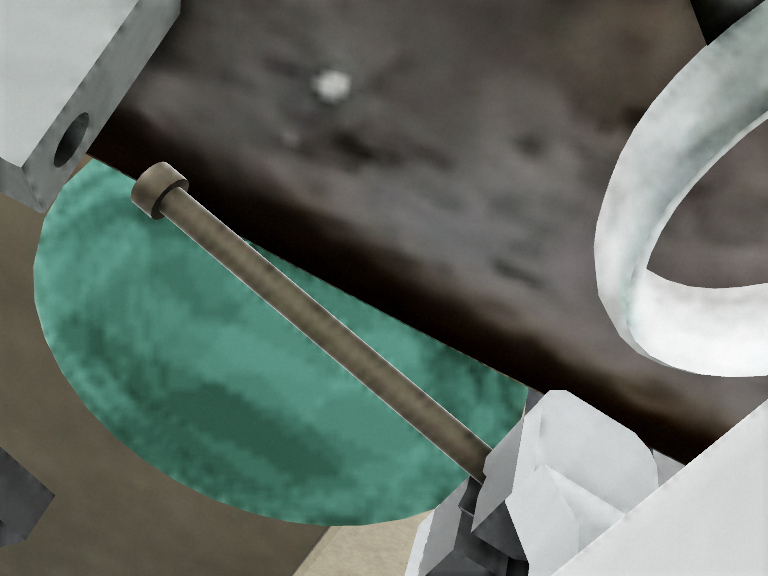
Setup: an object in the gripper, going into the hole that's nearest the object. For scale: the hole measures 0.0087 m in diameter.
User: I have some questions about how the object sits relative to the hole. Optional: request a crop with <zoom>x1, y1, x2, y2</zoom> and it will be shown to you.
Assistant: <zoom>0, 0, 410, 410</zoom>
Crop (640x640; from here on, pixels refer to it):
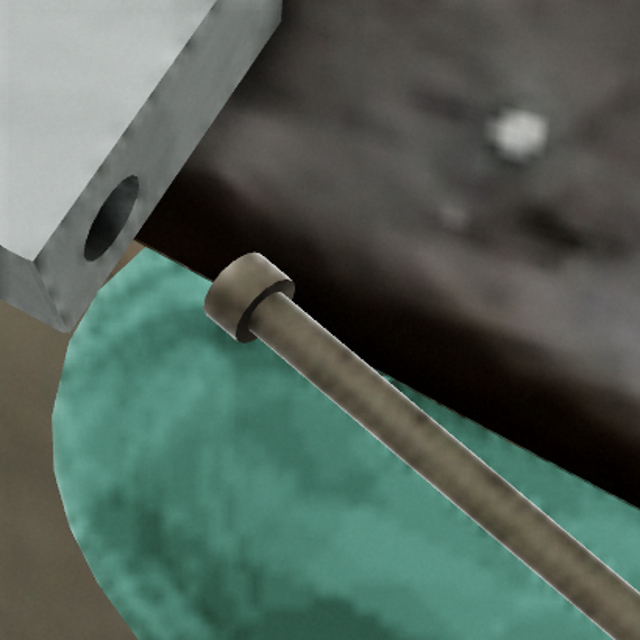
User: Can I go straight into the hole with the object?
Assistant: No. Swing the object's tail end 11° toward the top of the picture and 14° away from the viewer, pivoting on its leading end. Move the object 9.1 mm toward the viewer. Then slide it straight in.
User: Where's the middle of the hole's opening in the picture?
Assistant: (111, 218)
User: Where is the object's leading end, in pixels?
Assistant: (234, 284)
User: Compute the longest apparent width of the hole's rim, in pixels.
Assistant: 99 px
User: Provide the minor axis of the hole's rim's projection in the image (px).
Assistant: 29 px
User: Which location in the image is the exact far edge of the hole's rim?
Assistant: (124, 225)
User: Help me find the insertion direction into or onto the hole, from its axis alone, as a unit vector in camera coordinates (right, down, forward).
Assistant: [-0.87, -0.48, -0.13]
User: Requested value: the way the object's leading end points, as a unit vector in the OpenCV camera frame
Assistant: [-0.77, -0.63, 0.12]
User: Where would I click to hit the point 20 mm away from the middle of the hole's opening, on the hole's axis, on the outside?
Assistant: (313, 330)
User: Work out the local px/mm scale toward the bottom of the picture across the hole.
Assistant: 11.2
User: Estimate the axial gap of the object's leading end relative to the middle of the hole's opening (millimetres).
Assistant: 10.3 mm
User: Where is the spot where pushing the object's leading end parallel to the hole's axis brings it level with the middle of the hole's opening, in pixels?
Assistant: (137, 231)
